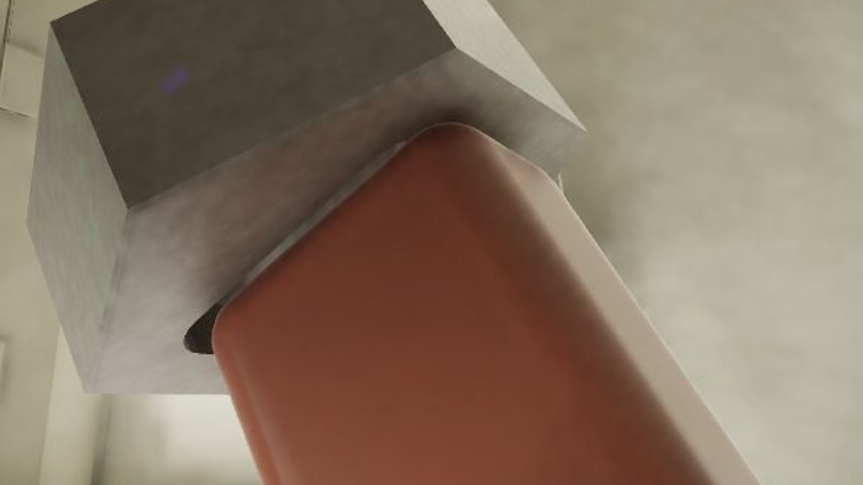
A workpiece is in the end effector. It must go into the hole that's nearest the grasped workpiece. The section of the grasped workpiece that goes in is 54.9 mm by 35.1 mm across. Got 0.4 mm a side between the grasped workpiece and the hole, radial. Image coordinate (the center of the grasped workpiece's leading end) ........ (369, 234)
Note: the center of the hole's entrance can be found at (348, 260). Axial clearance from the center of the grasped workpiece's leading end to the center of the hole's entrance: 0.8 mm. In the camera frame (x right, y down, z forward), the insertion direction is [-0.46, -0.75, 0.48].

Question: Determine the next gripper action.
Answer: Tilt the workpiece's back end 4 degrees further from the camera, pivoting on its leading end. Move the workpiece 5.0 mm to the left and 6.3 mm further from the camera. Then slide it straight in.

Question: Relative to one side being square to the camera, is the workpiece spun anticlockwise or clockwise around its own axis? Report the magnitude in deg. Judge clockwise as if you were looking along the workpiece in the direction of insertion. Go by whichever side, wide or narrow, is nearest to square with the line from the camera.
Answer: Anticlockwise, 25 degrees
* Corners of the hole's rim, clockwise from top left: (162, 351), (411, 124), (520, 175), (302, 359)
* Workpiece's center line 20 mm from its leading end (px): (423, 336)
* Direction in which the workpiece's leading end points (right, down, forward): [-0.42, -0.73, 0.53]
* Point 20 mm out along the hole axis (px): (404, 361)
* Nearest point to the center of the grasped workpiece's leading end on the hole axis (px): (350, 263)
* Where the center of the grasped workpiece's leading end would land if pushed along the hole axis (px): (367, 230)
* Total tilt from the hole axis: 4 degrees
